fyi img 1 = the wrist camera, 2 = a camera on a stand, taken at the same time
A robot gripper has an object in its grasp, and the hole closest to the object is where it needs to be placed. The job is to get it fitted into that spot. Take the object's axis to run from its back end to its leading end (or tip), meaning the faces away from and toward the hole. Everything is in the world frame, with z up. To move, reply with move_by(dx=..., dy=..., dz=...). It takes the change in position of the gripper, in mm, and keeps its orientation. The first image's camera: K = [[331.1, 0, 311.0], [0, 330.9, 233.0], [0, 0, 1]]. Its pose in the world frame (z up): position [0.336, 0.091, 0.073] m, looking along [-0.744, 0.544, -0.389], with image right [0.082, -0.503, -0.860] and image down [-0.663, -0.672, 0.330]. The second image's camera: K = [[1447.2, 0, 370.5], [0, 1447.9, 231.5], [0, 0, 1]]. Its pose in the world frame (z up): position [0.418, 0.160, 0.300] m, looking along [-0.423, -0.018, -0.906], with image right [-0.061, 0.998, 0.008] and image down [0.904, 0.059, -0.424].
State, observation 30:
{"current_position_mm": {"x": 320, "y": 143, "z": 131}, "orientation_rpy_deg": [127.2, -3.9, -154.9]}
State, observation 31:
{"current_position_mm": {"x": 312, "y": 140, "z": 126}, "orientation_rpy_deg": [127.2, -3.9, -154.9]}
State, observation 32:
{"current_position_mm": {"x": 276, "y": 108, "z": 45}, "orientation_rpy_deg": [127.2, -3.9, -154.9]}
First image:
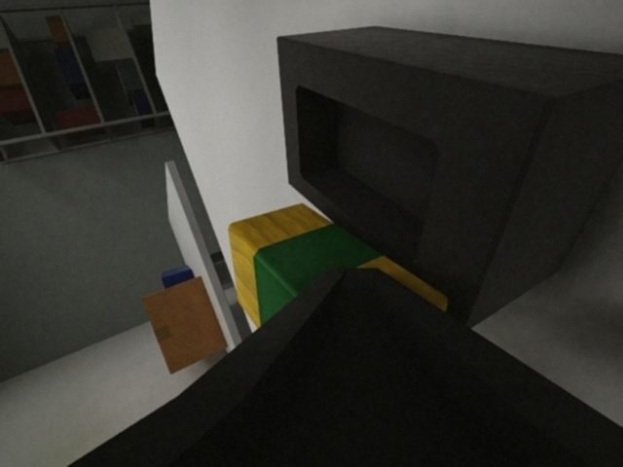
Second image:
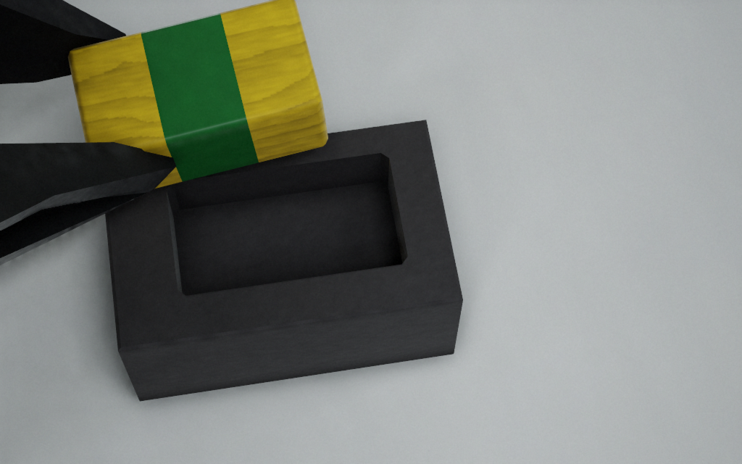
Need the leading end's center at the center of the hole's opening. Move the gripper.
move_by(dx=20, dy=18, dz=-5)
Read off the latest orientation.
[127.2, -3.9, -154.9]
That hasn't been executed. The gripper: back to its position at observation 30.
move_by(dx=44, dy=35, dz=86)
